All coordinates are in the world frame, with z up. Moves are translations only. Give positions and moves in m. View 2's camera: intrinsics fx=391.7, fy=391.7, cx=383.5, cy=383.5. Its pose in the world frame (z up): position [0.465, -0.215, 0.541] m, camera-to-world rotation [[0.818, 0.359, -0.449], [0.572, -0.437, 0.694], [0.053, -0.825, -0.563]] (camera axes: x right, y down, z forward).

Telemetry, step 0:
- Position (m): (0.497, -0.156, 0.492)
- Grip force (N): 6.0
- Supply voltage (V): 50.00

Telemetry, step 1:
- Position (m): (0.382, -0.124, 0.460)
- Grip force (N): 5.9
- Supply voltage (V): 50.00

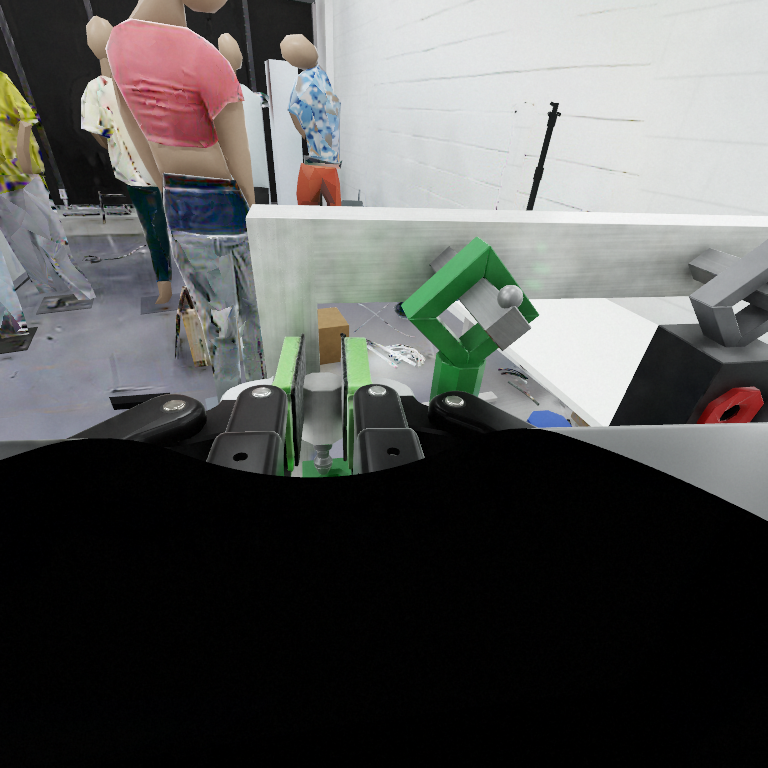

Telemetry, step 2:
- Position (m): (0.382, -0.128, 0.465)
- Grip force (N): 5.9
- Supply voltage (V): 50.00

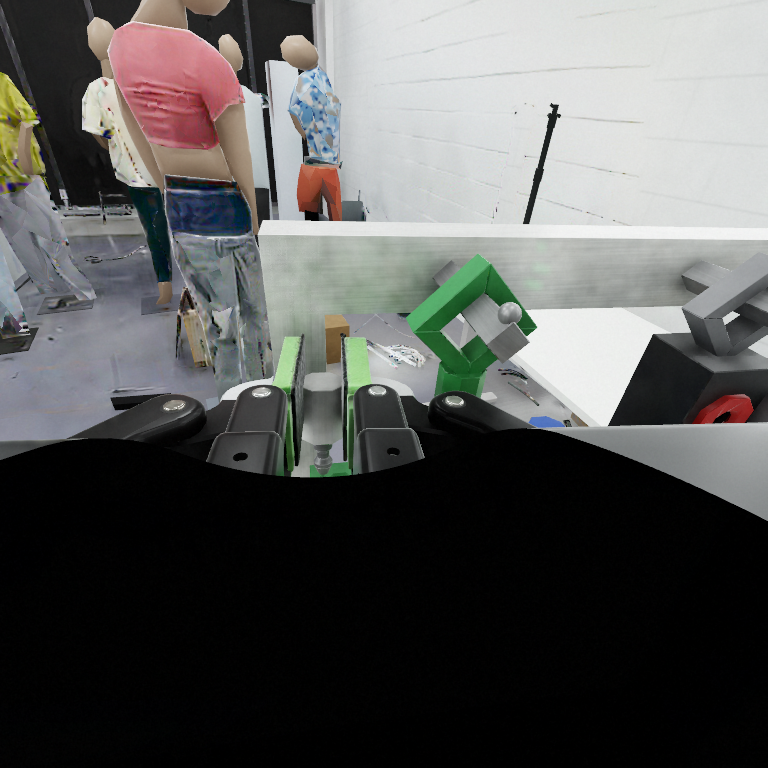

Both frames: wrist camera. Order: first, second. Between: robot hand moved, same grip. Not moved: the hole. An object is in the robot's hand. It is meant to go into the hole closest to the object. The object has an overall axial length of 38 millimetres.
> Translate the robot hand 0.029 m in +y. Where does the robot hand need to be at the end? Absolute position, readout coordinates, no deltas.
(0.382, -0.099, 0.465)
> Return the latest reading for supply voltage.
50.00 V
